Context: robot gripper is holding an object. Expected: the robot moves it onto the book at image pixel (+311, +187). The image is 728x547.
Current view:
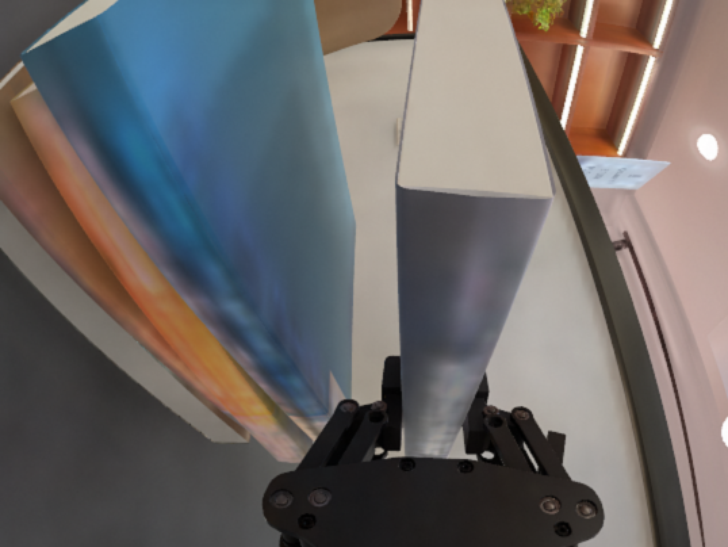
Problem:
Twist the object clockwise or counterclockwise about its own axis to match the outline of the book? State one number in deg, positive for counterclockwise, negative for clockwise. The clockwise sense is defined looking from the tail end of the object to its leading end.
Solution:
-1
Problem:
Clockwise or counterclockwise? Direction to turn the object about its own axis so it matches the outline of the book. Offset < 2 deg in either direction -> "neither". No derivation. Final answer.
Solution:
neither
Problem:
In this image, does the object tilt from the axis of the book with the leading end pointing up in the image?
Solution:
Yes
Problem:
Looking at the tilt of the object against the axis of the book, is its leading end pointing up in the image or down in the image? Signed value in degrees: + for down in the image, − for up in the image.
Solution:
-6
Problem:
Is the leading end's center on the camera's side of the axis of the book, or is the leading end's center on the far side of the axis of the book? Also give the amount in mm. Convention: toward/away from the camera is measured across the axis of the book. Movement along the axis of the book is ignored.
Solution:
Hard to tell from this view: probably between 2.0 mm to the camera's side and 9.0 mm to the far side. A closer look or another angle would help.
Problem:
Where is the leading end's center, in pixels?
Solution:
(414, 238)
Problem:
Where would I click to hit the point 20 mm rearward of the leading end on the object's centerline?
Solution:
(458, 240)
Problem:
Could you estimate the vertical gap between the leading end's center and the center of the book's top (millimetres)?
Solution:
43.2 mm
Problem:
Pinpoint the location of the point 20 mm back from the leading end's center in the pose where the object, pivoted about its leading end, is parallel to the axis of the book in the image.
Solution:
(458, 236)
